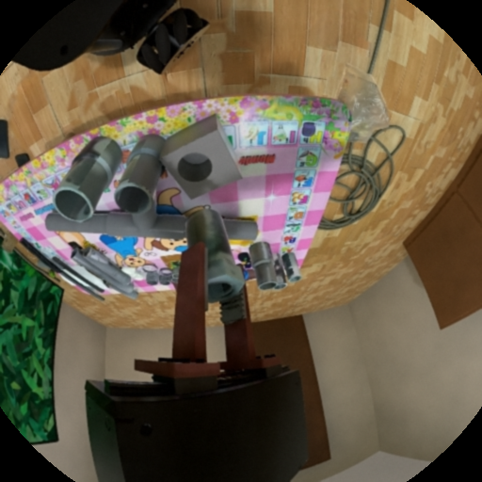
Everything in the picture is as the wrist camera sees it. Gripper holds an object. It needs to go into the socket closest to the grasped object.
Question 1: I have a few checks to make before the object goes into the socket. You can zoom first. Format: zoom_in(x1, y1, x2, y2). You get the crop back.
zoom_in(60, 110, 290, 340)
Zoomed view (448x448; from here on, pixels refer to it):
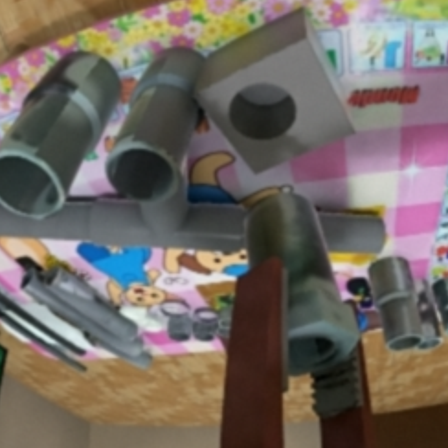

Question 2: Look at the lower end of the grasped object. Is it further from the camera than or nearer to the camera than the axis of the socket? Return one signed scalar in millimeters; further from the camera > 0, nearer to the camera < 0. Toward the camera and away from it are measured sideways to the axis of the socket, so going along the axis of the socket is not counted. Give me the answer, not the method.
17.0

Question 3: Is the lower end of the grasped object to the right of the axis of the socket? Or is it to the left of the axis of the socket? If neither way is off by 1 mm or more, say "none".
right

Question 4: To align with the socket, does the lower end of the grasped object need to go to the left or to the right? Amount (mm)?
9.1 mm left

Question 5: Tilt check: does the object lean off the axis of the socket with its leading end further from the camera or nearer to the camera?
further

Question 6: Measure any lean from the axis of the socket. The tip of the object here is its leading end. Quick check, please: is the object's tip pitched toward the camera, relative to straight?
No

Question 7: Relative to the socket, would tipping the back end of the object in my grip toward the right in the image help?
No

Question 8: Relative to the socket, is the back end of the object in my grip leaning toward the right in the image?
Yes

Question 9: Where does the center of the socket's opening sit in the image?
[262, 112]

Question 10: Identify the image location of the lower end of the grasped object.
[280, 221]

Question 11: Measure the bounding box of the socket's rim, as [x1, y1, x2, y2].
[228, 83, 296, 139]

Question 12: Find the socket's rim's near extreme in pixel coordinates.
[263, 83]

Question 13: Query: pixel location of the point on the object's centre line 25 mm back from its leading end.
[288, 264]

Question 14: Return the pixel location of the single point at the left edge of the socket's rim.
[228, 113]

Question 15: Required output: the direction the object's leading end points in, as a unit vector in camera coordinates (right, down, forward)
[-0.25, -0.73, 0.64]

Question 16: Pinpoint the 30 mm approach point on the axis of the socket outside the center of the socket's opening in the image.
[260, 148]

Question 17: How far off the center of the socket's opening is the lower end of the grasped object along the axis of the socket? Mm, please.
59.3 mm

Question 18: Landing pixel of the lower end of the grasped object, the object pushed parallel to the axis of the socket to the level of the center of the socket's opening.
[279, 139]
